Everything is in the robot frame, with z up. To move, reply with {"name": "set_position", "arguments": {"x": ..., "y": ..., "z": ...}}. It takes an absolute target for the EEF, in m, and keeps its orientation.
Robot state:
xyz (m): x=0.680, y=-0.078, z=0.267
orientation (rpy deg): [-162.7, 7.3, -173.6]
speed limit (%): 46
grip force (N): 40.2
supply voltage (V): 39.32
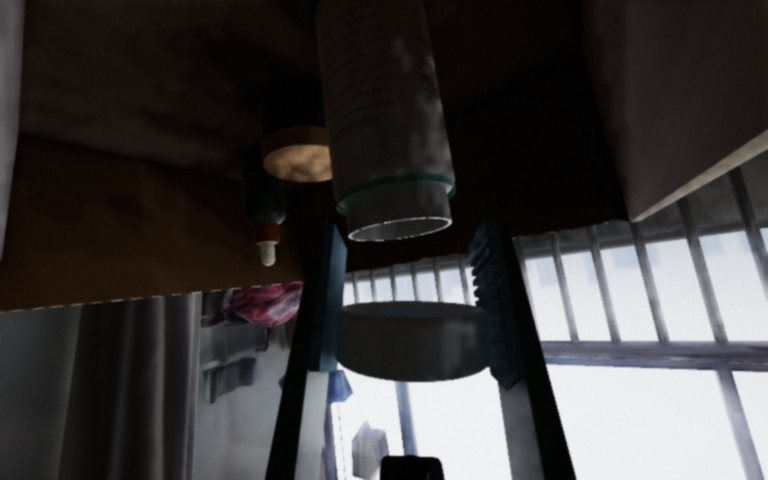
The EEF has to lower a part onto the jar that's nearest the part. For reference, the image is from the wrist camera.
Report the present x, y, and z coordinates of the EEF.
x=0.680, y=-0.078, z=0.267
